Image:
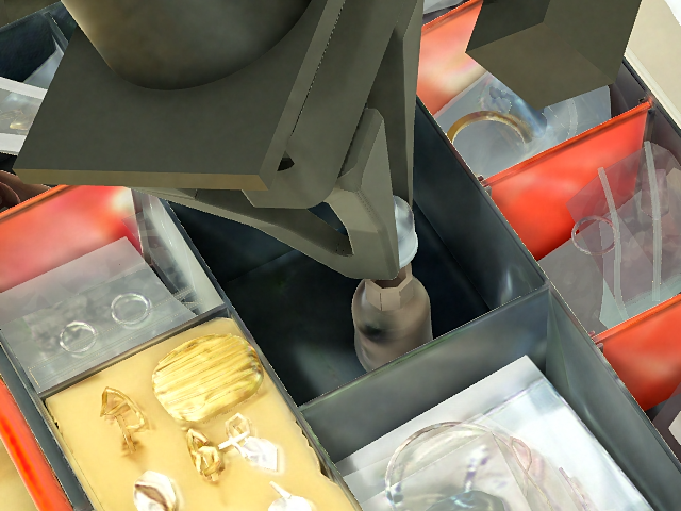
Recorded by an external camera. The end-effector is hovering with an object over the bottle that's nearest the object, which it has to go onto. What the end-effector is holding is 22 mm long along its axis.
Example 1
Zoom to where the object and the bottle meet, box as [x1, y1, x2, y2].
[300, 200, 450, 350]
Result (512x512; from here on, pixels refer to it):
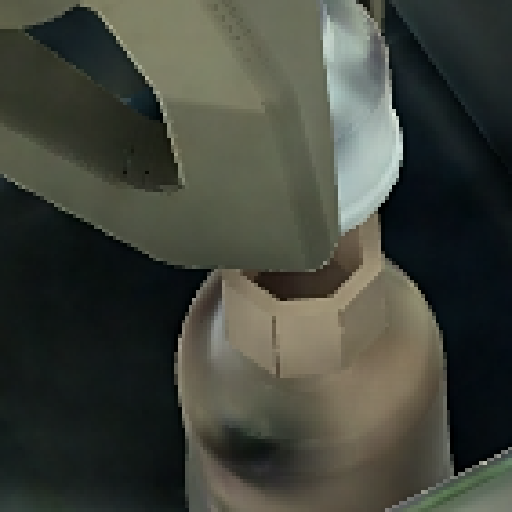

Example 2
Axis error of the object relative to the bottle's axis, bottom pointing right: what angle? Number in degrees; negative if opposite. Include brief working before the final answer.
Bottom at (287, 156)
10 mm back along its center line: (283, 82)
If it were straight, that would be at (283, 80)
The difference has a component of 0.2 px left
At about 13.56 px/mm, that's 0.2 / 13.56 = 0.0 mm
Its tail end leans asin(0.0 / 10) = 0° that way
=> 0

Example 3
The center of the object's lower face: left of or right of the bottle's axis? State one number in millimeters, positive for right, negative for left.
-0.6

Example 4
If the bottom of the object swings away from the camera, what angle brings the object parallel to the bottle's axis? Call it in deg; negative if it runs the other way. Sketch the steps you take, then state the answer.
If it were straight, the object would be seen about 34° from end-on
It's seen about 33° from end-on
Its tail end leans 34 - 33 = 1° closer to the camera, so its bottom points farther from the camera
=> -1

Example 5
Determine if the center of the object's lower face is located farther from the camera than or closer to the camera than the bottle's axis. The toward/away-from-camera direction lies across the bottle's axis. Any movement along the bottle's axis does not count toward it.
Farther

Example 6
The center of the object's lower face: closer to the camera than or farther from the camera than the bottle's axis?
Farther

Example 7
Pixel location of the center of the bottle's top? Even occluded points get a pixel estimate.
(300, 247)

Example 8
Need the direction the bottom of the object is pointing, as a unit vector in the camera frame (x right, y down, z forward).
[0.05, 0.54, 0.84]

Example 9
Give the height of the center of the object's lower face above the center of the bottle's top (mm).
2.2 mm

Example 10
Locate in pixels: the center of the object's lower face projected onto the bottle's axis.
(299, 230)
